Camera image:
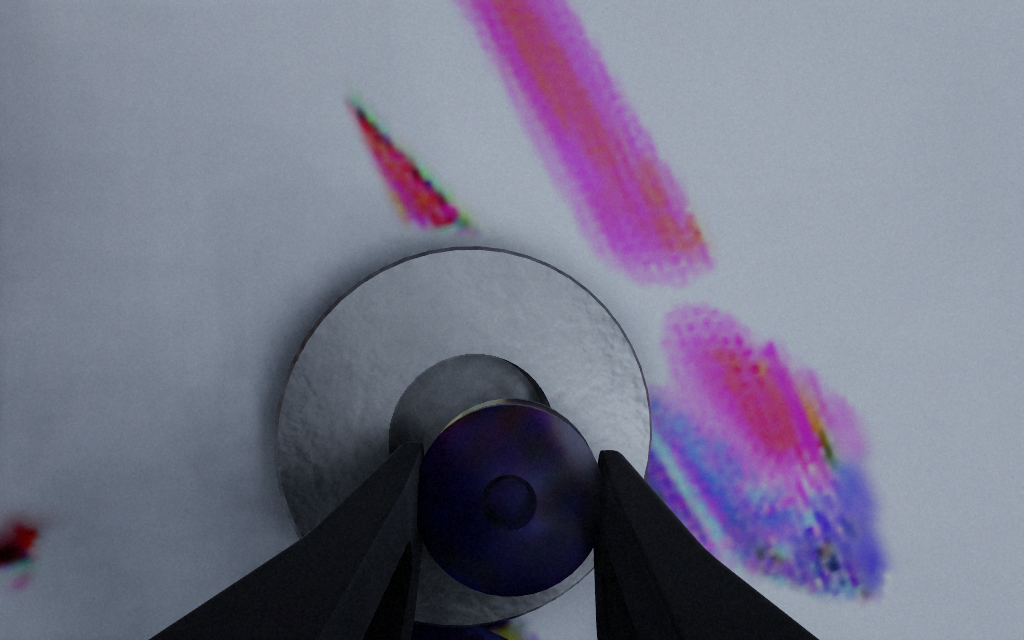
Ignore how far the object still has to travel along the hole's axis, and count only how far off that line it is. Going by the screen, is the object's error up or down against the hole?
The error is down on the screen.
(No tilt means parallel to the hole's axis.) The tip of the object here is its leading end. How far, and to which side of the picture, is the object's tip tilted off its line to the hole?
13.9° to the right
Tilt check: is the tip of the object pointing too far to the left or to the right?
right
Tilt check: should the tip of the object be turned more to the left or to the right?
left
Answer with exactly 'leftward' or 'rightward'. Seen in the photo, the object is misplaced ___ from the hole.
rightward
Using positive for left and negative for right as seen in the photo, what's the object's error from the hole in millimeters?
-4.5 mm
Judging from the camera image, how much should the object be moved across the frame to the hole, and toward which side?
4.5 mm toward the left
